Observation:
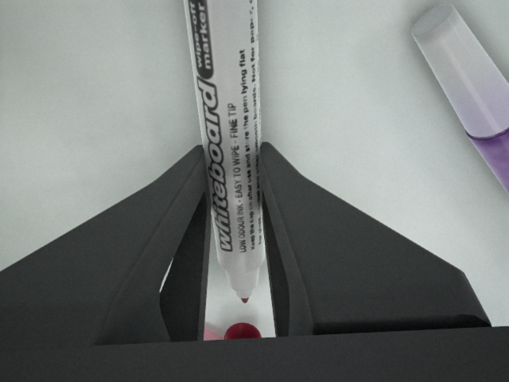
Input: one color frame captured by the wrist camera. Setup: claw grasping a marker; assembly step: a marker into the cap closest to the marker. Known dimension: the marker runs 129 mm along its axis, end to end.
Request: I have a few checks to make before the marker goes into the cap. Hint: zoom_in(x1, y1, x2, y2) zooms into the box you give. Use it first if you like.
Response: zoom_in(140, 232, 290, 382)
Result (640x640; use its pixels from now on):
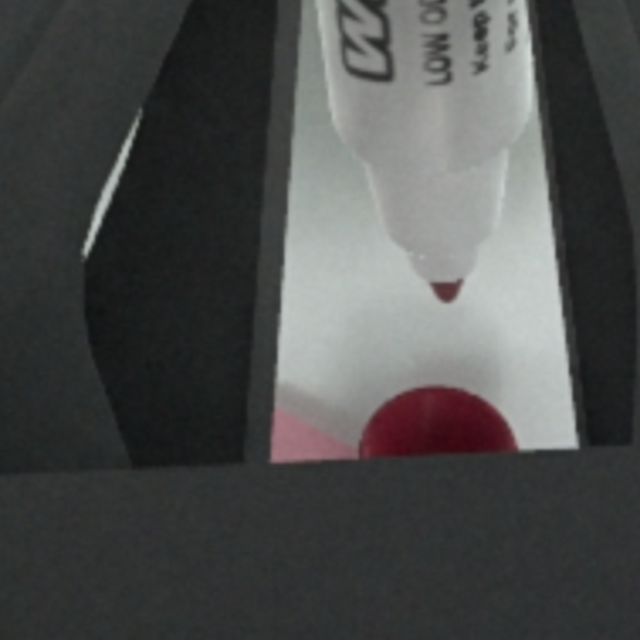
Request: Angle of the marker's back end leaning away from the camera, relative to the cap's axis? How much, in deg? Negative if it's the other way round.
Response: -1
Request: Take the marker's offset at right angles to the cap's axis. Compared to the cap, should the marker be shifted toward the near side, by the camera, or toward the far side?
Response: Toward the near side, 2.0 mm.
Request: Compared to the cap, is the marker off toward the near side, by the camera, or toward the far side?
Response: Toward the far side, 2.0 mm.
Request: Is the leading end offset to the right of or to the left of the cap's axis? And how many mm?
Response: 0.2 mm left
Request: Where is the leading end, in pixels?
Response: (447, 301)
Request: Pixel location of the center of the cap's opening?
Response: (438, 452)
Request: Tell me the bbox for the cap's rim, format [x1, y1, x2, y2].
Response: [367, 392, 509, 518]
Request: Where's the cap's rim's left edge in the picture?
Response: (367, 447)
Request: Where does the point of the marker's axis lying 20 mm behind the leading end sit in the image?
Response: (435, 146)
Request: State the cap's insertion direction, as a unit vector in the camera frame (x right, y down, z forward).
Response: [-0.06, 0.82, 0.57]
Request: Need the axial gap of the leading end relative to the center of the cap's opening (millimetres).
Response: 19.7
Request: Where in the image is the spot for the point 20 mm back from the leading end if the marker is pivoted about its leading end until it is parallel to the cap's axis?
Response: (460, 143)
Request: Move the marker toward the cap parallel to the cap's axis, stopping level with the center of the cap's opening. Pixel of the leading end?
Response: (437, 434)
